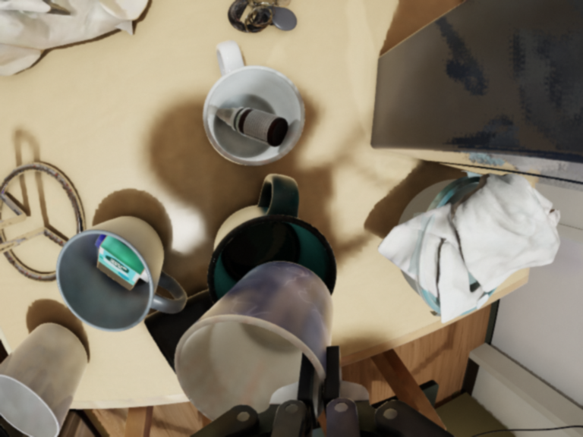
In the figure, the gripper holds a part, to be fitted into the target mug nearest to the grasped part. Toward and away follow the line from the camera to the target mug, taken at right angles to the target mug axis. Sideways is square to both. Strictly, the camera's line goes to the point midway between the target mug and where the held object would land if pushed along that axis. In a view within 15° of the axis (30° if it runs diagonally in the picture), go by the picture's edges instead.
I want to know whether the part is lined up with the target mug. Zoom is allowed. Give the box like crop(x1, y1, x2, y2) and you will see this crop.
crop(160, 177, 420, 437)
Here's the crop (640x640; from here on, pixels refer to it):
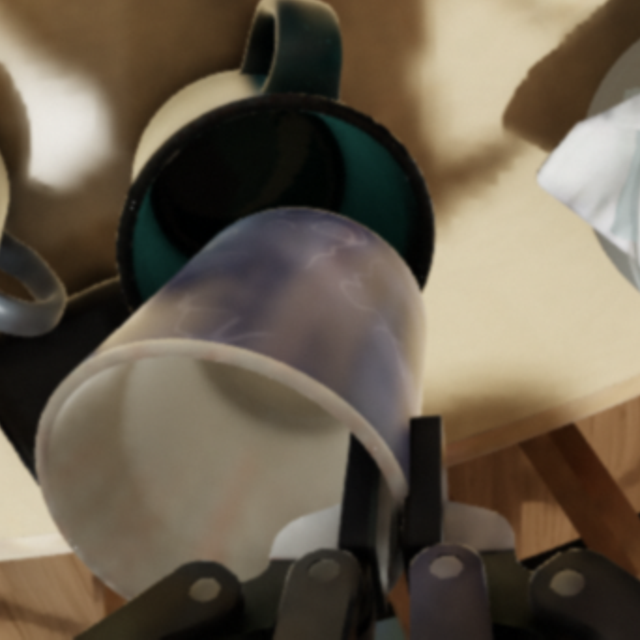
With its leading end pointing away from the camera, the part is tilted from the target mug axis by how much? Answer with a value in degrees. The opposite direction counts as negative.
12
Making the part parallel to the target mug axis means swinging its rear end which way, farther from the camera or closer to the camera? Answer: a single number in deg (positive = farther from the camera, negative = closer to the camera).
12
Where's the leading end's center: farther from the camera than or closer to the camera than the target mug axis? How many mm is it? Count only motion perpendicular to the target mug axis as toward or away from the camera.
16.0 mm farther
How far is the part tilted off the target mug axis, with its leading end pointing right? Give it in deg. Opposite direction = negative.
20
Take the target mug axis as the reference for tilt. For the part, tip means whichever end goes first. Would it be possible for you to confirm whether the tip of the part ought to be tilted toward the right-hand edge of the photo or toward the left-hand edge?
It ought to be tilted toward the left-hand edge.
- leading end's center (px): [302, 324]
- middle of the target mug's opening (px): [283, 255]
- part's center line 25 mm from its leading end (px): [285, 362]
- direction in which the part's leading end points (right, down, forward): [0.17, -0.14, 0.98]
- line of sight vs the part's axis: 27°
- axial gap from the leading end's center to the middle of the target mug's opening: 17.3 mm
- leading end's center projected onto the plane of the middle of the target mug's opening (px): [291, 300]
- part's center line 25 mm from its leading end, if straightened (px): [322, 365]
